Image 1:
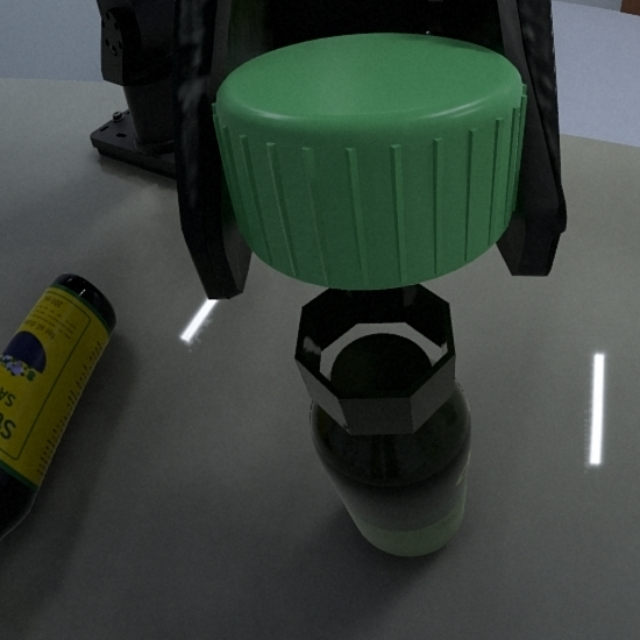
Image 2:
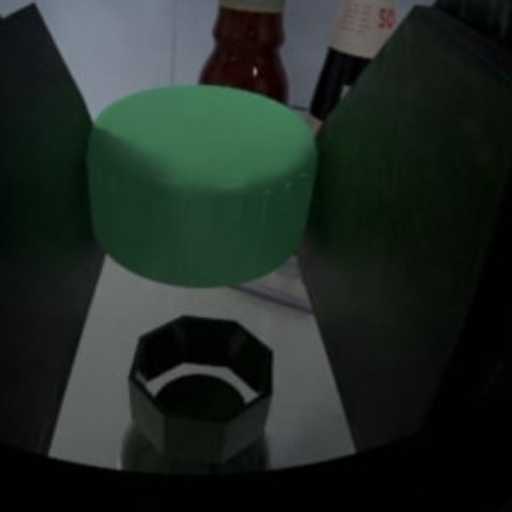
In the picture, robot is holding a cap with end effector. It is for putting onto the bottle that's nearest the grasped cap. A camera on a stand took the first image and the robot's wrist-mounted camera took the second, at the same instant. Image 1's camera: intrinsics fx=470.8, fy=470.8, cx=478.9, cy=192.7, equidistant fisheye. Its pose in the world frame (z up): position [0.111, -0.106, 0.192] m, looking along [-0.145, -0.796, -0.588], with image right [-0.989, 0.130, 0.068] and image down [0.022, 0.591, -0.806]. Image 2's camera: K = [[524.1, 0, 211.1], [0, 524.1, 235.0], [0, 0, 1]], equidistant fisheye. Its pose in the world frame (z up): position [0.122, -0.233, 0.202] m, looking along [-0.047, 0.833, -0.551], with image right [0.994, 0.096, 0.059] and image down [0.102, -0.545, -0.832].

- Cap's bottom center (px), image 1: (375, 196)
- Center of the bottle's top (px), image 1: (373, 330)
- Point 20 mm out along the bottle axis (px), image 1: (362, 252)
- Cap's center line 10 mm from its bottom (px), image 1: (370, 126)
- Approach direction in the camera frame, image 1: [-0.07, 0.81, 0.59]
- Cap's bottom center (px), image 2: (197, 217)
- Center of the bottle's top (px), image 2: (203, 364)
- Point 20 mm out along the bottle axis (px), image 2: (208, 290)
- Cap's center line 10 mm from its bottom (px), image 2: (200, 167)
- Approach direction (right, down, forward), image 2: [-0.06, 0.83, 0.55]
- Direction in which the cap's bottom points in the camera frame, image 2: [-0.06, 0.79, 0.61]
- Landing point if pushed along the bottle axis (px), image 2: (190, 351)
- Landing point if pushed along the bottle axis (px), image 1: (390, 344)
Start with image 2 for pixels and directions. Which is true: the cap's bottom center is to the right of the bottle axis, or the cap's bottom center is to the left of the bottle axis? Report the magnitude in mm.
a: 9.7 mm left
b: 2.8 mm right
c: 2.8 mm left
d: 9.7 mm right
c
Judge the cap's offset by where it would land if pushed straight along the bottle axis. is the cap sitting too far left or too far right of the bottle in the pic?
too far left
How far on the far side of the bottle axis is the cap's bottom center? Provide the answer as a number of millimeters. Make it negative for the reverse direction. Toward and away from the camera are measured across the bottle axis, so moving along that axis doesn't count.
3.5
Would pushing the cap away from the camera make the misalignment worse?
Yes
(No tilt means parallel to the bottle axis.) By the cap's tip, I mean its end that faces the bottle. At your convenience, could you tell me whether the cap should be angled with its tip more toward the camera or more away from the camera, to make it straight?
Toward
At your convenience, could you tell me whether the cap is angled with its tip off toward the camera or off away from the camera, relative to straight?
Away
